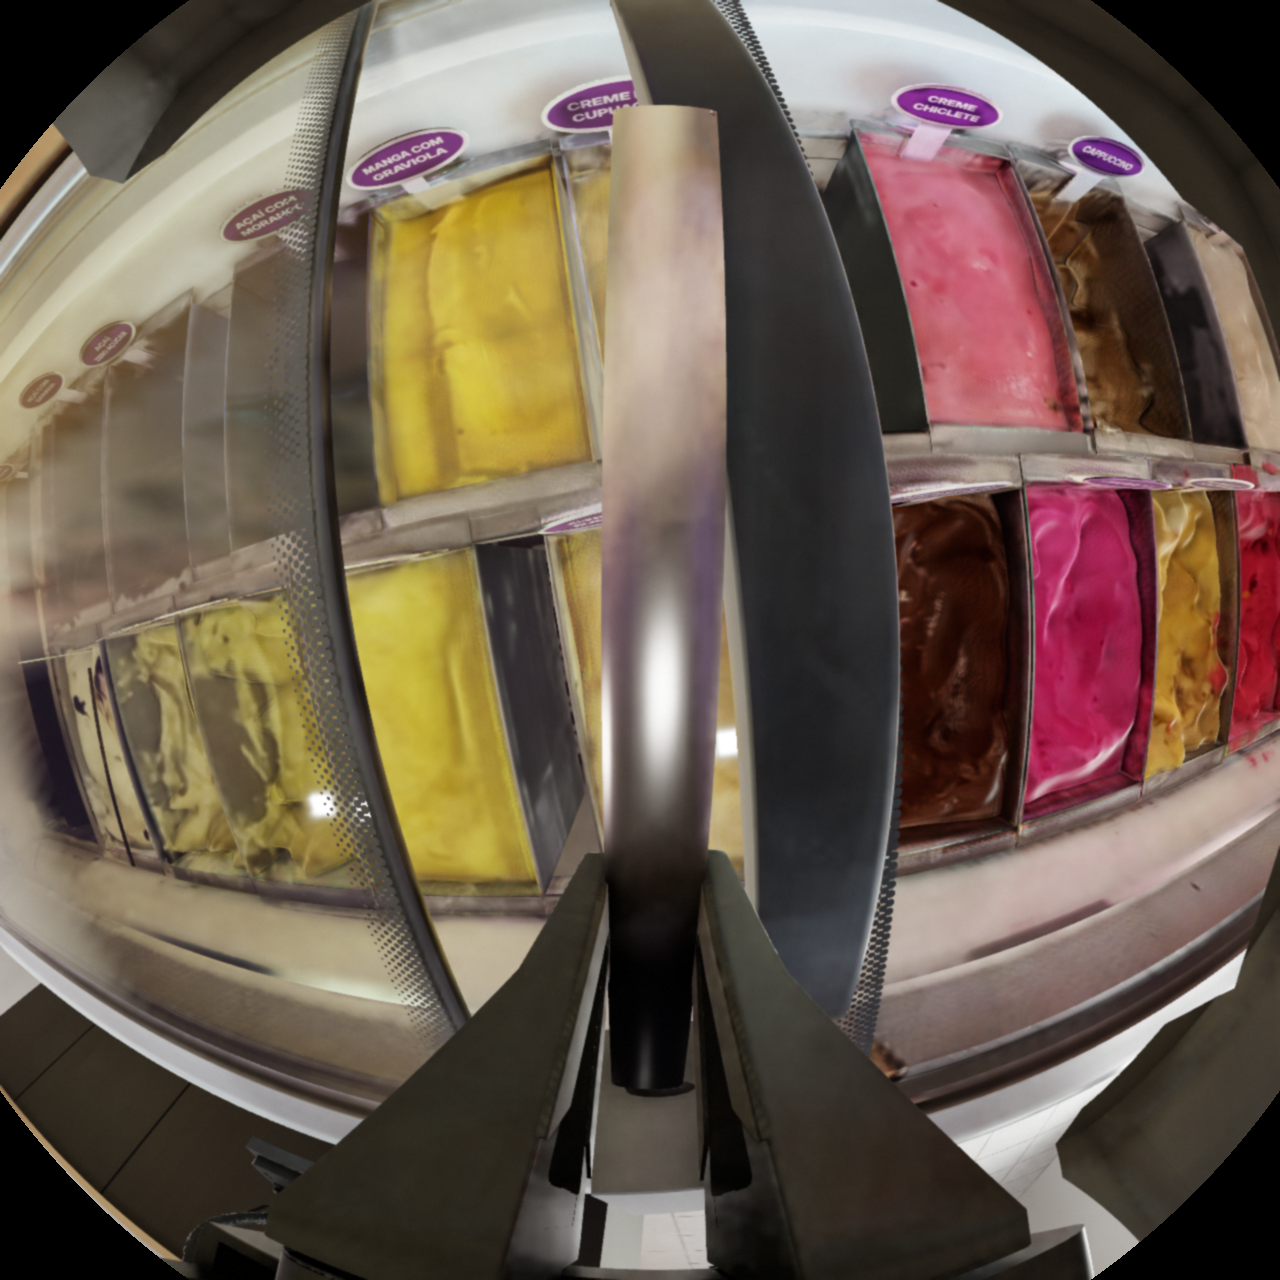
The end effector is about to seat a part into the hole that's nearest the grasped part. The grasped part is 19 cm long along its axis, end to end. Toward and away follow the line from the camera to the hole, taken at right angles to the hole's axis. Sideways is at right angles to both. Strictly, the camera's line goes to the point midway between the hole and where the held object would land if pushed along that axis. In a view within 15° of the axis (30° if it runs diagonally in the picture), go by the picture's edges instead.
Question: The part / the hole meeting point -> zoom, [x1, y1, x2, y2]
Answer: [450, 880, 760, 1190]
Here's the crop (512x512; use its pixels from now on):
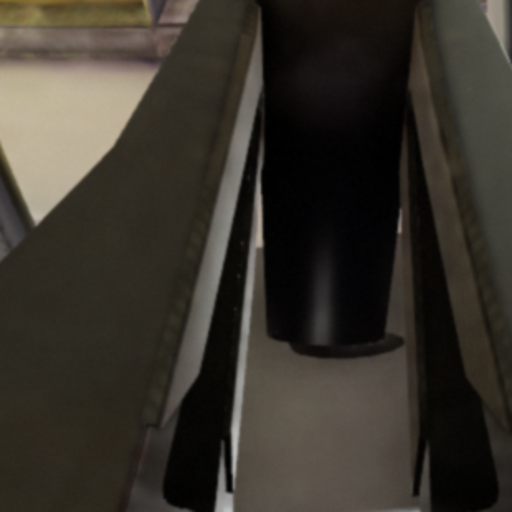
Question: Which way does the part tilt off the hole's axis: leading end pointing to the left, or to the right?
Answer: Left
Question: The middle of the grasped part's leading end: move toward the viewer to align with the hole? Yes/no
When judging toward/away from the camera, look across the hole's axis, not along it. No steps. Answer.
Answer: No
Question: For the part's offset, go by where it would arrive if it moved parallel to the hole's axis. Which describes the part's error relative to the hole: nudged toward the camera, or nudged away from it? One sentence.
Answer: It's nudged toward the camera.
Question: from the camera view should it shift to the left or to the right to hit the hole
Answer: to the right
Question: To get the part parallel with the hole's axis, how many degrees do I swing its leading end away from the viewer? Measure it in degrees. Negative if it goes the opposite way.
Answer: 7
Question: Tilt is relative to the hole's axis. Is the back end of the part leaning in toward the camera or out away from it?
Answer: away
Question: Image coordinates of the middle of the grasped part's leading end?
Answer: (325, 337)
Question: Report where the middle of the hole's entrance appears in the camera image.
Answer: (345, 344)
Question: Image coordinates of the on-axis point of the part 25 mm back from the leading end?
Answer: (329, 240)
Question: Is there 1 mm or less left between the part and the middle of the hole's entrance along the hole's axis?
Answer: No
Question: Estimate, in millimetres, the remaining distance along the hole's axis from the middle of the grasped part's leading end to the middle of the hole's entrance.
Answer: 20.1 mm
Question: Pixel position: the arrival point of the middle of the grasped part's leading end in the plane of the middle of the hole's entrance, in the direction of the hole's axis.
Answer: (345, 373)
